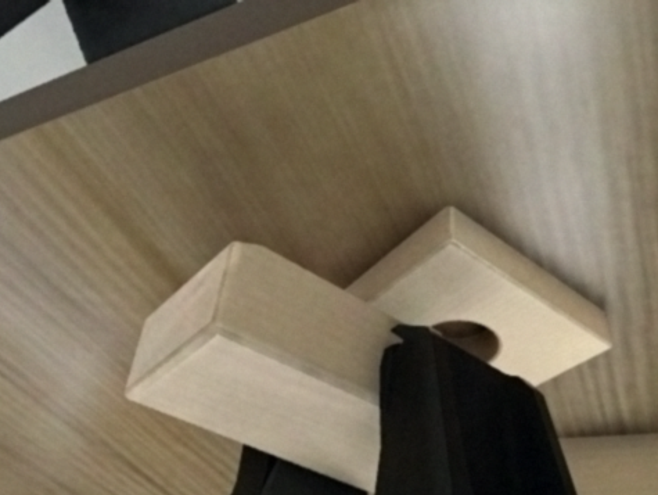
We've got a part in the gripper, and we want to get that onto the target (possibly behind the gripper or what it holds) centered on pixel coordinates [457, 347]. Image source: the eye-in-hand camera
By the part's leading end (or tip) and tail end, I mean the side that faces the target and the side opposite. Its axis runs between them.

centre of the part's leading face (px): [343, 351]
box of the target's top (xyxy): [307, 237, 617, 426]
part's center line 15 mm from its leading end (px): [334, 432]
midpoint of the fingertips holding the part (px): [380, 391]
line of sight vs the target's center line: 53°
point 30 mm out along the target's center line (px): [460, 477]
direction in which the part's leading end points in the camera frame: [0.10, -0.84, 0.54]
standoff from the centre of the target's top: 19 mm
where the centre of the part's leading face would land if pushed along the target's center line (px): [351, 270]

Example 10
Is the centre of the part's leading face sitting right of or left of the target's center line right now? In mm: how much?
left, 21 mm

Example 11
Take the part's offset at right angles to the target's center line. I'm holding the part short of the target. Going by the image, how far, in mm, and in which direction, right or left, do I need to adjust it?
21 mm, right

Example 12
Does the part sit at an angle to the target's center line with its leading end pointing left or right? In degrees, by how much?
right, 1°

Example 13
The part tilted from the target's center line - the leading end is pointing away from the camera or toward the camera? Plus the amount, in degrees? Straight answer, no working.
toward, 5°

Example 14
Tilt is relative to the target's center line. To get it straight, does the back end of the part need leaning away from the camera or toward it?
Toward the camera

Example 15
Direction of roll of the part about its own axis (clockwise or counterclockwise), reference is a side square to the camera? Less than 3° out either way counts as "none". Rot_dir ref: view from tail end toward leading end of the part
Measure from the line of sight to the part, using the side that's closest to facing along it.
clockwise

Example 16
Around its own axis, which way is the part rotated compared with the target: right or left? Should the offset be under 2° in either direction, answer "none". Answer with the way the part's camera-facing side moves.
none

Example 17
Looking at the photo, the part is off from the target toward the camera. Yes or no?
Yes

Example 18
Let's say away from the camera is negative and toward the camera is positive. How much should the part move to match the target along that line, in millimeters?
-23 mm
